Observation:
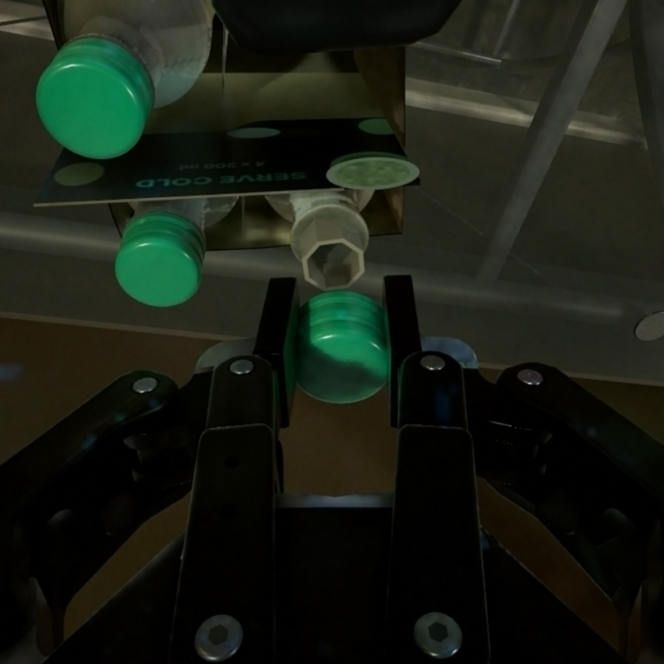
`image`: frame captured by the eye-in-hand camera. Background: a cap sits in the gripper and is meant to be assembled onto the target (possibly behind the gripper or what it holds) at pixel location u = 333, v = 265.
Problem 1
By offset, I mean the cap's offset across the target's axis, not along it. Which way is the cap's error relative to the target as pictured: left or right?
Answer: Left
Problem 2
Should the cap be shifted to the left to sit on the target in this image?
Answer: No
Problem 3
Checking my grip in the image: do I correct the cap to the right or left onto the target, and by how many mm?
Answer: Right, 1 mm
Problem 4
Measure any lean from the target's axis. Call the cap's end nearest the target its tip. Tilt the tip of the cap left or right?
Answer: Left
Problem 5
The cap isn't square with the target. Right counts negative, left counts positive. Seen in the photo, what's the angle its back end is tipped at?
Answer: 6°
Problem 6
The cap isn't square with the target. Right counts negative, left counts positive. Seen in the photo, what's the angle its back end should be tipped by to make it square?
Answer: -6°
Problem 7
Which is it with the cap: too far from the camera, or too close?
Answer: Too close to the camera, 3 mm.
